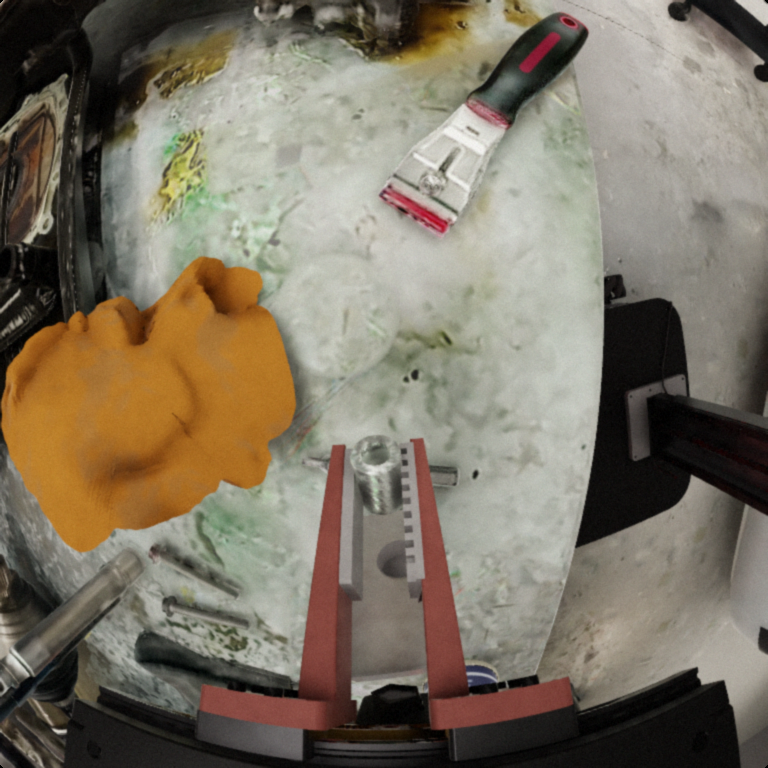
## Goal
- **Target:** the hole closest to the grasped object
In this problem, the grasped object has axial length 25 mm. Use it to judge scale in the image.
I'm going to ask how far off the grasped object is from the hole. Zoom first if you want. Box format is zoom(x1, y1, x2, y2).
zoom(290, 400, 490, 600)
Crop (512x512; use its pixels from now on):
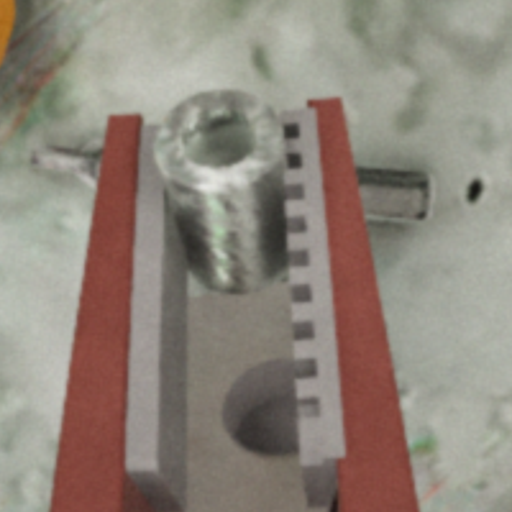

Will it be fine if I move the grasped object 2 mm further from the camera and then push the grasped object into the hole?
No. That move goes the wrong way. Tilt the grasped object's back end 5 degrees further from the camera, pivoting on its leading end. Move the grasped object 2 mm nearer to the camera. Then push it straight in.
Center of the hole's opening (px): (279, 409)
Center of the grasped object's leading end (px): (242, 252)
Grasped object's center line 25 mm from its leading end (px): (218, 138)
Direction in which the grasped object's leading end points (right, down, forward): [0.10, 0.72, 0.69]
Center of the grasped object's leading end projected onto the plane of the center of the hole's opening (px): (274, 396)
